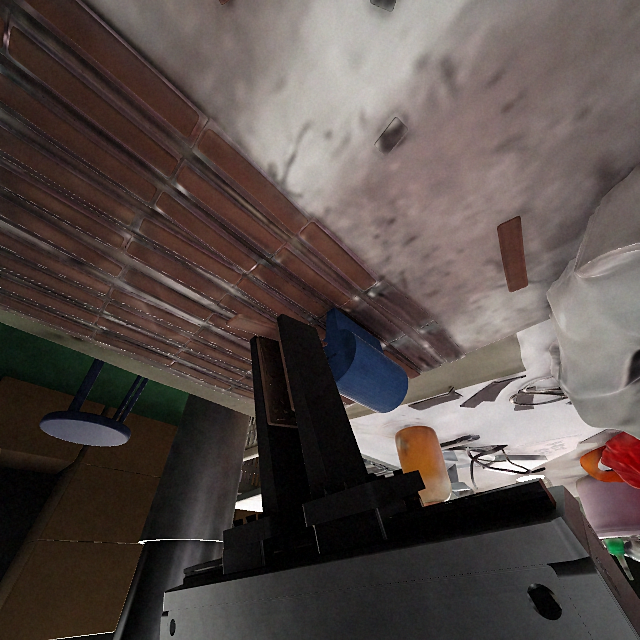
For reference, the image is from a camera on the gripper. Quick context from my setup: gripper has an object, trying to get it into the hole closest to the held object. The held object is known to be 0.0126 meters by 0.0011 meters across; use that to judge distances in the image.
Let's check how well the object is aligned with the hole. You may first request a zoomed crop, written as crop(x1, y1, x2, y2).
crop(260, 270, 400, 410)
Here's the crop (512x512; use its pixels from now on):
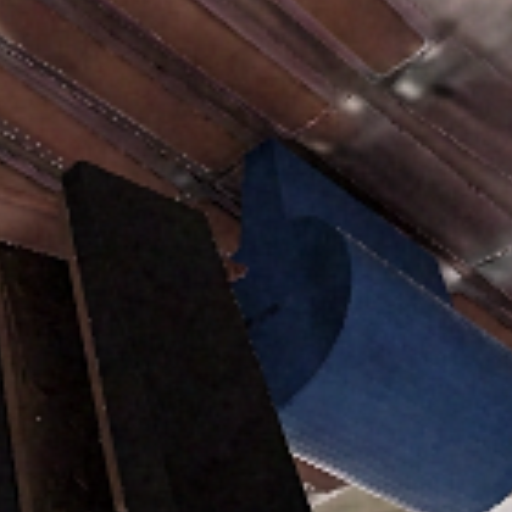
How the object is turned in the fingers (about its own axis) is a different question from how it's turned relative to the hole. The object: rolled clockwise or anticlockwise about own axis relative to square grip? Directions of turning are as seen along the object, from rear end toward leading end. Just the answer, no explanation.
clockwise
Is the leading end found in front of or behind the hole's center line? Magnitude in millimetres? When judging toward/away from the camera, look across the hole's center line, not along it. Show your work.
Leading end at (224, 283), hole at (266, 313)
Gap along the axis ≈ 18.8 mm
Pushed straight in, it lands at (297, 327)
Its miss has a component of 33.9 px toward the viewer
Scale that way ≈ 3.44 px/mm
Offset = 33.9 / 3.44 = 9.9 mm
So: 9.9 mm in front
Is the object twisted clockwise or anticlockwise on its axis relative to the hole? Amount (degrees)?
5° clockwise
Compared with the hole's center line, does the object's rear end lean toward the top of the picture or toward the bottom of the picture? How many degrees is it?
9° down
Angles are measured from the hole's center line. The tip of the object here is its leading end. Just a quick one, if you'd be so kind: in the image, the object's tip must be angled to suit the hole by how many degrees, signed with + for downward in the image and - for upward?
+9°
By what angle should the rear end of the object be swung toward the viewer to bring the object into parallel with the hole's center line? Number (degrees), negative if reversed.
-15
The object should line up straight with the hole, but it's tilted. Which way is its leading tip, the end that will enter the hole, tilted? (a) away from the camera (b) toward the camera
a
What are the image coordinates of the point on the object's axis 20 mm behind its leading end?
(144, 258)
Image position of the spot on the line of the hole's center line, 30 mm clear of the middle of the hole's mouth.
(147, 243)
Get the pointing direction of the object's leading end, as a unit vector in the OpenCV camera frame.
[0.63, 0.27, 0.73]
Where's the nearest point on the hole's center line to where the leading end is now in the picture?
(194, 271)
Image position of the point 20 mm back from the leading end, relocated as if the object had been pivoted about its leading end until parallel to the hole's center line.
(135, 230)
